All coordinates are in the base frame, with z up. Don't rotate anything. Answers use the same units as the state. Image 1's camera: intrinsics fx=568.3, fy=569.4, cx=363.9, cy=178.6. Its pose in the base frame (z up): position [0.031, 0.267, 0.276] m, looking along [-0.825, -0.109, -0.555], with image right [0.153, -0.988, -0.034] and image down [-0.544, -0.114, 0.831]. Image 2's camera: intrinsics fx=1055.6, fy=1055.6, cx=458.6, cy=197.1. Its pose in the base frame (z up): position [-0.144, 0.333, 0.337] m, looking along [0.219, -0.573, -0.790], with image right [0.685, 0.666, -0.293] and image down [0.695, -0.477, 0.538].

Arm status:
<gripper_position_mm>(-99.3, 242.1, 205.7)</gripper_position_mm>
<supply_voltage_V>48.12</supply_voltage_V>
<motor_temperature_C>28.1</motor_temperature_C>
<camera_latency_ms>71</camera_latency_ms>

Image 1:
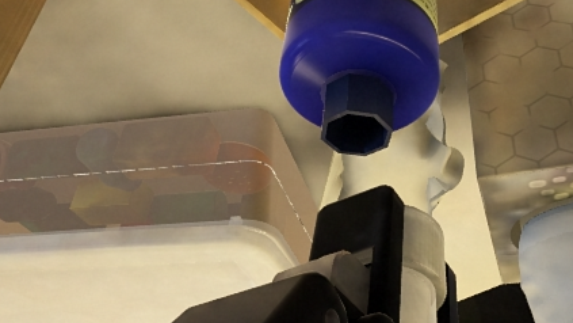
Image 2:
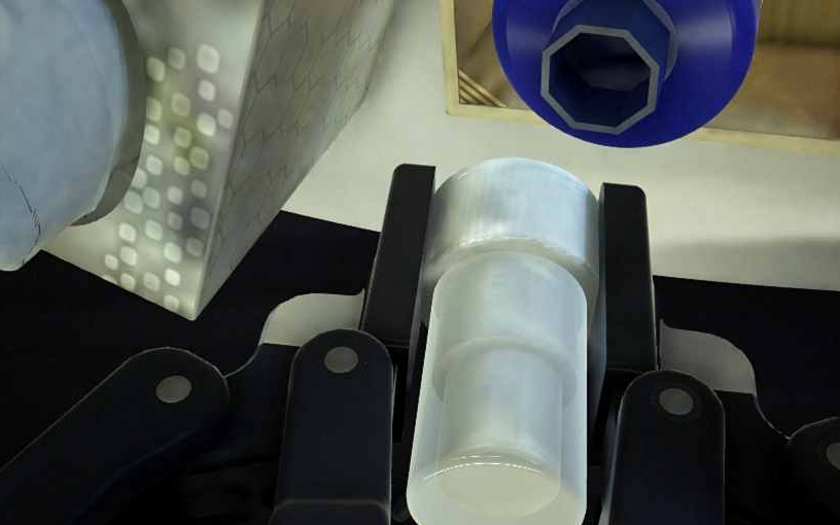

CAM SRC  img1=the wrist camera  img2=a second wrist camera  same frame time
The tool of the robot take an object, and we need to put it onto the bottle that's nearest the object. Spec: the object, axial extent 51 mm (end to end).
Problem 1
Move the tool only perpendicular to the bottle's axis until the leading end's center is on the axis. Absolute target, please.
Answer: (-101.2, 252.4, 205.7)

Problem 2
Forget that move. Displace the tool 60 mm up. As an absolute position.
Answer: (-99.3, 242.1, 265.7)
